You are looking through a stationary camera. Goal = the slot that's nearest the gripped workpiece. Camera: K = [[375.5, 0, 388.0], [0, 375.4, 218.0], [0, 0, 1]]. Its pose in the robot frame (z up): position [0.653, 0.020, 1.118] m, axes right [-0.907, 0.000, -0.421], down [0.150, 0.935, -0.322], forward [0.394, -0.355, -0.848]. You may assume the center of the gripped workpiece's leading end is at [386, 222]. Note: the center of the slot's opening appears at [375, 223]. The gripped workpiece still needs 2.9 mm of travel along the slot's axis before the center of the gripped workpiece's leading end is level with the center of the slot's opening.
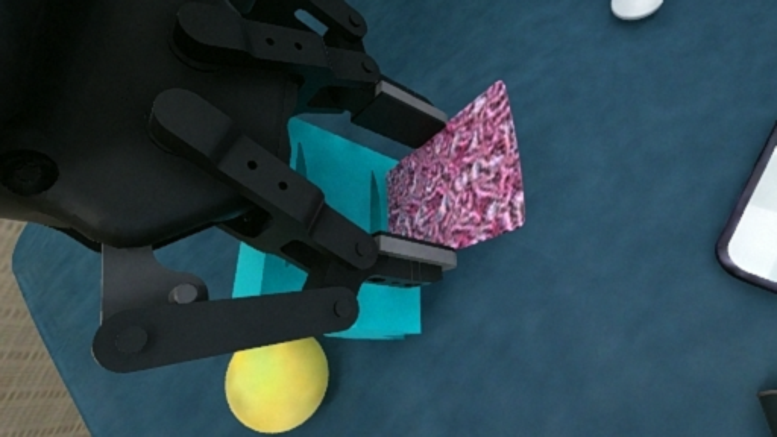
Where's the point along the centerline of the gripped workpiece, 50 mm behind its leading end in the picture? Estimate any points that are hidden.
[448, 186]

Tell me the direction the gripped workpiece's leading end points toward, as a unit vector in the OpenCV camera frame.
[-0.50, 0.31, 0.81]

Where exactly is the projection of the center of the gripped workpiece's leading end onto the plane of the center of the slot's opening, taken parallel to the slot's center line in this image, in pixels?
[382, 224]

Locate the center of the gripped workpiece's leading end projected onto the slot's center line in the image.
[379, 222]

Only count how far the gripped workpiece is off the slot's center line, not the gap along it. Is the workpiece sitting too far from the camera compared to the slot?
Yes

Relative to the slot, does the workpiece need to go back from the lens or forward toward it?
Forward toward the lens, 4.4 mm.

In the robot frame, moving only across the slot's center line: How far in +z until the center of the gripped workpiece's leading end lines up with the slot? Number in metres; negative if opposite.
0.0041

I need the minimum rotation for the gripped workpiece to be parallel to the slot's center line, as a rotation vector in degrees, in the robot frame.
[0, -9, 0]

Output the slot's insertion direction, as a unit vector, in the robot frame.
[0.90, 0.00, -0.44]

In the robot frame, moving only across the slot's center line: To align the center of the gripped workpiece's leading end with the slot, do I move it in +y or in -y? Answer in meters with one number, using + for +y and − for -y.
0.0008

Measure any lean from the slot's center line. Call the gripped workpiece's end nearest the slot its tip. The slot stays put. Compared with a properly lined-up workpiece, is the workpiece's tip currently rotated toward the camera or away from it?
The tip is rotated 7° away from the camera.

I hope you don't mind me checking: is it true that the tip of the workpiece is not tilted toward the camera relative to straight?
Yes

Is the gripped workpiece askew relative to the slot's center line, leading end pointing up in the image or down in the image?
down

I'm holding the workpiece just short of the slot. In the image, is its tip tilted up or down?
Down

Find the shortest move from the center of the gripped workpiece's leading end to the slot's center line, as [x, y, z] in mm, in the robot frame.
[2.0, 0.8, 4.1]
